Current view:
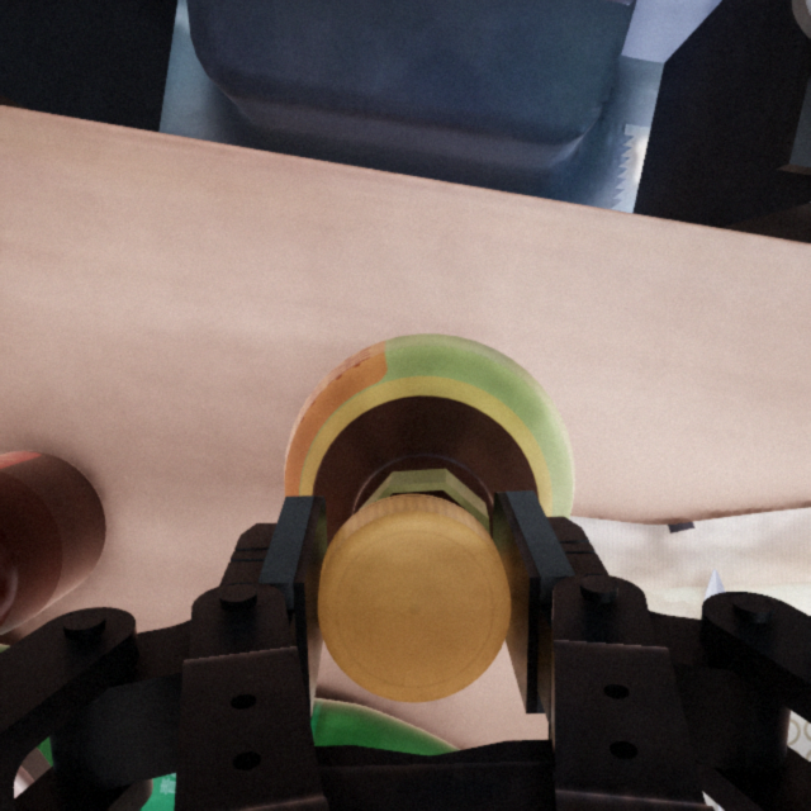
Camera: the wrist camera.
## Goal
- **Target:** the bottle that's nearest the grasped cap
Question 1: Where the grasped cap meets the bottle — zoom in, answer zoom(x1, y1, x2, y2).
zoom(240, 470, 520, 750)
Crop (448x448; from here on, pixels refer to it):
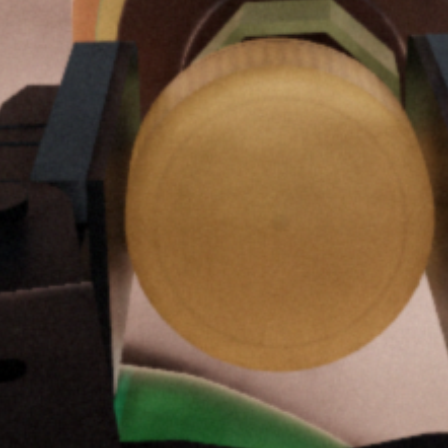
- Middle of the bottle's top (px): (292,129)
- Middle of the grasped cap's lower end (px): (276,181)
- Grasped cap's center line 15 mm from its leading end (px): (280,218)
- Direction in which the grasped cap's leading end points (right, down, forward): [-0.02, -0.04, 1.00]
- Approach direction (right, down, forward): [0.04, -0.11, 0.99]
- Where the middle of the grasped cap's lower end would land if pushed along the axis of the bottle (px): (277,167)

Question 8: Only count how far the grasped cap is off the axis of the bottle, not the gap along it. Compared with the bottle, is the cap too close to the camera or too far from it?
Too far

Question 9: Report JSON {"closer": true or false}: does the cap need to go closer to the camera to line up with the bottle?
{"closer": true}

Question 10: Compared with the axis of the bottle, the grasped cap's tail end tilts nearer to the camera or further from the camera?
Nearer

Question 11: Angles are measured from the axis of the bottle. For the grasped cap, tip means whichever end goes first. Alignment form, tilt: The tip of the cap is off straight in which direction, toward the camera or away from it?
The tip is off straight by 5° away from the camera.

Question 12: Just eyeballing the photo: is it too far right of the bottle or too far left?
It's too far left.

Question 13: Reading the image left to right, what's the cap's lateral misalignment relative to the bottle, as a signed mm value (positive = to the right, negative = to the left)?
-1.3 mm

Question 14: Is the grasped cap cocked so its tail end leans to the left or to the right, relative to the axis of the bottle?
Right

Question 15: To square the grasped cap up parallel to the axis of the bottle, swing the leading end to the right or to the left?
Right
